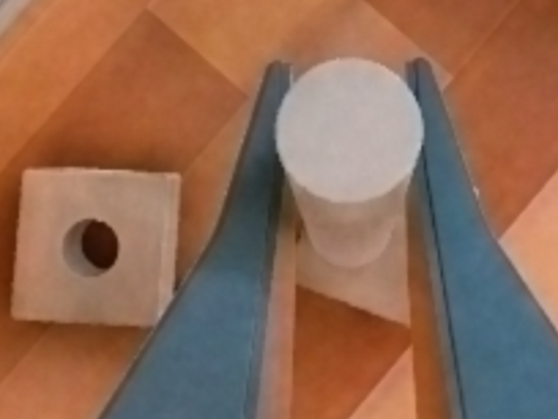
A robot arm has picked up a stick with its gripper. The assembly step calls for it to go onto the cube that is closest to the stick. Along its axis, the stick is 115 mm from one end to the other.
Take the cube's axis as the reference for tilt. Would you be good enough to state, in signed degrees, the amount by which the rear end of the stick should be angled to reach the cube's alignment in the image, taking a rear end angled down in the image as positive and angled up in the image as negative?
+9°

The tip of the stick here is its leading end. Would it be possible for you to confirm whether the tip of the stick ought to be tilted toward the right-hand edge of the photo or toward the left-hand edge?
It ought to be tilted toward the right-hand edge.

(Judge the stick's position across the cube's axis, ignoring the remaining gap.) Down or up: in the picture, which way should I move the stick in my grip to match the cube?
down

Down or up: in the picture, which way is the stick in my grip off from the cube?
up

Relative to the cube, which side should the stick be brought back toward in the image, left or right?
Right

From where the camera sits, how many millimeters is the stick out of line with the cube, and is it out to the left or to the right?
5.4 mm, to the left
